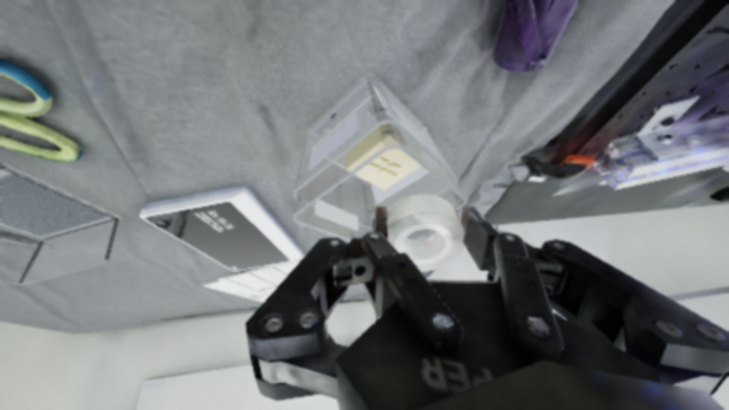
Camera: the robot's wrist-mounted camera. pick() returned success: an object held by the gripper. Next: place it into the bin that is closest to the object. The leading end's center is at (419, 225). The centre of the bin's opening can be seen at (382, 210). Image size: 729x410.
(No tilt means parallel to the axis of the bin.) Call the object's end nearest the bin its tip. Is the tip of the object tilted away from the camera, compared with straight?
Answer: Yes
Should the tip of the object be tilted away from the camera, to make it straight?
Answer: No
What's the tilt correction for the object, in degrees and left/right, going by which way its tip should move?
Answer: 3° left
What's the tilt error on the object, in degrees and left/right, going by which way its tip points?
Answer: 3° right
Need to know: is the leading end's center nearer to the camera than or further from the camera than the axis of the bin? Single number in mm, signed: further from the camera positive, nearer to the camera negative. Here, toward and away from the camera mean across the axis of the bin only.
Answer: -1
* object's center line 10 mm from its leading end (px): (421, 235)
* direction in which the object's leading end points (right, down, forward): [0.01, -0.60, 0.80]
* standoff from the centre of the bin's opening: 19 mm
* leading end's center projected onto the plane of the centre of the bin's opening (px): (412, 203)
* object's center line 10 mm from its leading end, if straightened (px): (422, 238)
